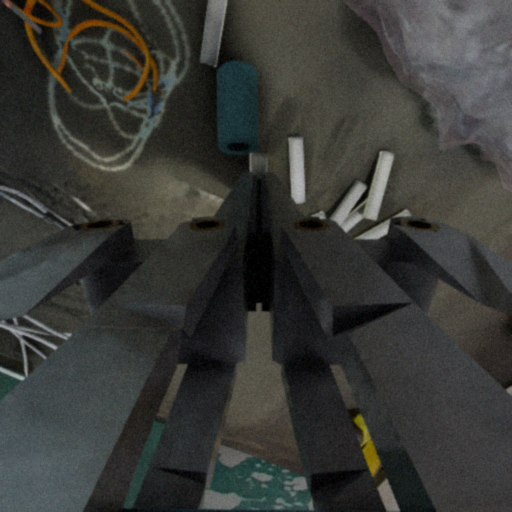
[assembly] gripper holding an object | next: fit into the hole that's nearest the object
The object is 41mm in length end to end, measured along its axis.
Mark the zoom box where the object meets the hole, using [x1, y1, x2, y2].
[210, 110, 320, 220]
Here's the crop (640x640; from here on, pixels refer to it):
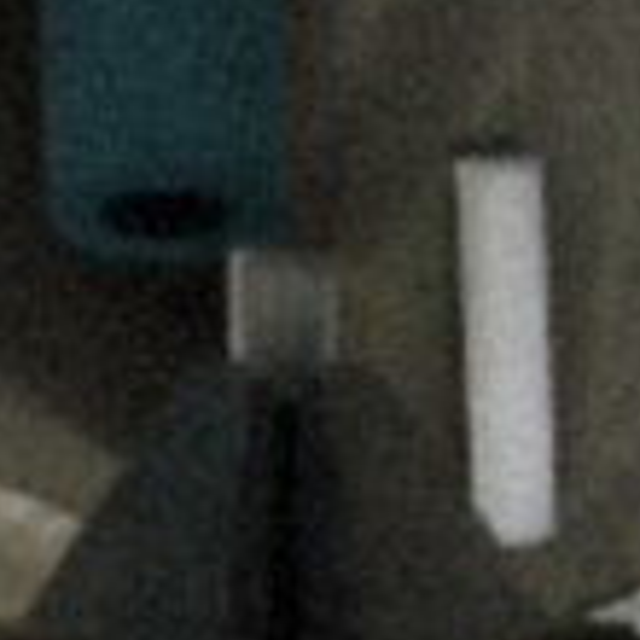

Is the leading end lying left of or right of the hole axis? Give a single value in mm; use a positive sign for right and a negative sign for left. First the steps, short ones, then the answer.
Leading end at (282, 248), hole at (165, 216)
Gap along the axis ≈ 3.5 mm
Pushed straight in, it lands at (281, 203)
Its miss has a component of 115.8 px right
Scale that way ≈ 13.02 px/mm
Offset = 115.8 / 13.02 = 8.9 mm
Final answer: 8.9

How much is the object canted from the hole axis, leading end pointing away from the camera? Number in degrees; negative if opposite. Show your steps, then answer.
If it were straight, the object would be seen about 67° from end-on
It's seen about 87° from end-on
Its rear end leans 87 - 67 = 20° farther from the camera, so its leading end points closer to the camera
Final answer: -20

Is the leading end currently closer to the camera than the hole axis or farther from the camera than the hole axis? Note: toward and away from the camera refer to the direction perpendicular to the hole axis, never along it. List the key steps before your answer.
Leading end at (282, 248), hole at (165, 216)
Gap along the axis ≈ 3.5 mm
Pushed straight in, it lands at (281, 203)
Its miss has a component of 11.6 px closer to the camera
Scale that way ≈ 5.67 px/mm
Offset = 11.6 / 5.67 = 2.0 mm
Final answer: Closer

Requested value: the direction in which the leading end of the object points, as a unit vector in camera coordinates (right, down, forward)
[-0.01, -0.96, -0.28]

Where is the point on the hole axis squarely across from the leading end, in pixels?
(166, 260)
